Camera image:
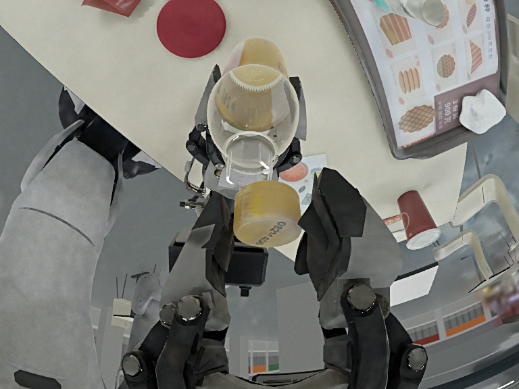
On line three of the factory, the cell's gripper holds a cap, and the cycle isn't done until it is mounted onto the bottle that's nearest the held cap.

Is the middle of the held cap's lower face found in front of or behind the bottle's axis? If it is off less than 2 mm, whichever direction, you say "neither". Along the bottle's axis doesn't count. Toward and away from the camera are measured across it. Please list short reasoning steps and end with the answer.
Leading end at (267, 200), bottle at (248, 176)
Gap along the axis ≈ 14.0 mm
Pushed straight on, it lands at (266, 178)
Its miss has a component of 1.5 px away from the viewer
Scale that way ≈ 1.39 px/mm
Offset = 1.5 / 1.39 = 1.1 mm
So: neither

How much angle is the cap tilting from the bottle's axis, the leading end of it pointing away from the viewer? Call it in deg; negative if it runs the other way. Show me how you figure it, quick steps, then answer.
If it were straight, the cap would be seen about 53° from end-on
It's seen about 54° from end-on
Its back end leans 54 - 53 = 1° away from the viewer, so its leading end points toward the viewer
So: -1
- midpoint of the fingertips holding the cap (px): (266, 198)
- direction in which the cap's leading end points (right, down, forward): [0.00, -0.79, 0.61]
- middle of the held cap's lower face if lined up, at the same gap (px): (247, 199)
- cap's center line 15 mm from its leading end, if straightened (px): (267, 229)
